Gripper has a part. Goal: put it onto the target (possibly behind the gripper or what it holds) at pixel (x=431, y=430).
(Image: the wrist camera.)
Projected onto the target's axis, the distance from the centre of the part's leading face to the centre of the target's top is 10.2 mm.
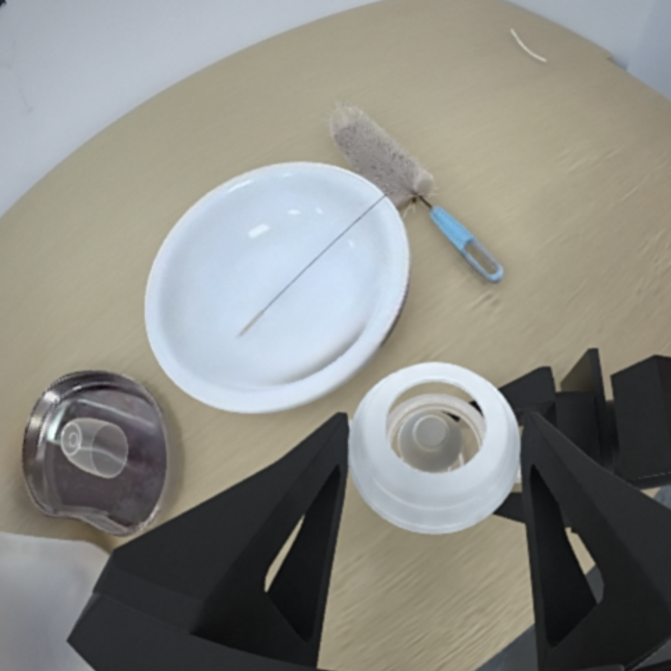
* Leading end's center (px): [434, 449]
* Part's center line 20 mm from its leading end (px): [435, 428]
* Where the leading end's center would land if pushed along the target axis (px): [433, 452]
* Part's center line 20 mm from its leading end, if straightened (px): [436, 439]

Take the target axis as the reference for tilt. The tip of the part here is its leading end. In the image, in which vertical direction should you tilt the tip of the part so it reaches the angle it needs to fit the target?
Up

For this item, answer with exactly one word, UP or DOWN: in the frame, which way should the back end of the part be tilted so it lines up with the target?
DOWN

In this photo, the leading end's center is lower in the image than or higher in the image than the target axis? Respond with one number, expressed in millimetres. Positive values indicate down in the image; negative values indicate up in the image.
7.4

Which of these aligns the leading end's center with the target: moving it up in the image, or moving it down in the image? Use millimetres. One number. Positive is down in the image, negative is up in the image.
-7.4

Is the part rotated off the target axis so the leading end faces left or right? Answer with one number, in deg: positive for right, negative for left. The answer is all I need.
0
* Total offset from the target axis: 7.4 mm
